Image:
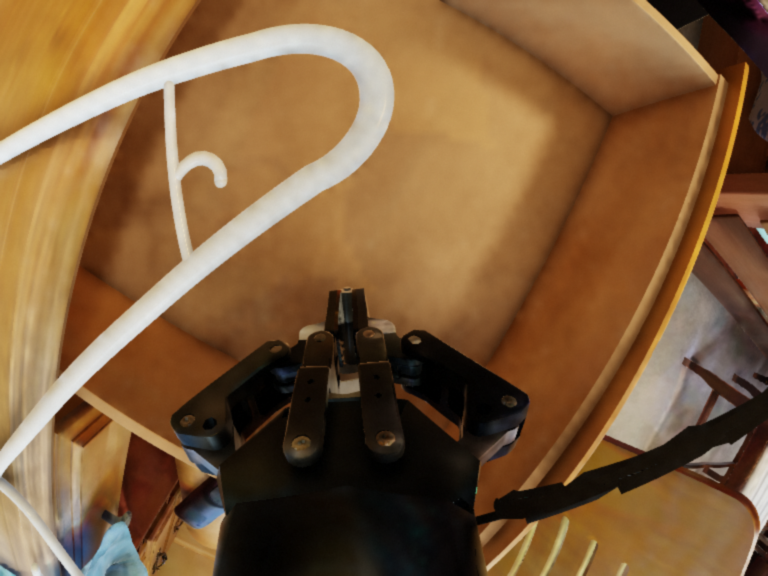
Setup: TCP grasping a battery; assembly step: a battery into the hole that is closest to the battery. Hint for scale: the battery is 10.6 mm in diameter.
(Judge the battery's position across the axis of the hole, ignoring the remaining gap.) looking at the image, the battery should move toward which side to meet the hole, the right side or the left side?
the left side
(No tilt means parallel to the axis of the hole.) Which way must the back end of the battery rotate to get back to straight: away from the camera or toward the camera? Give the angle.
Away from the camera, 6°
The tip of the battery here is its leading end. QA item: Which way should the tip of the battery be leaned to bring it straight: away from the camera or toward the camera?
The tip should be leaned 6° toward the camera.
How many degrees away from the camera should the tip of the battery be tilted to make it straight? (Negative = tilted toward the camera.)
-6°
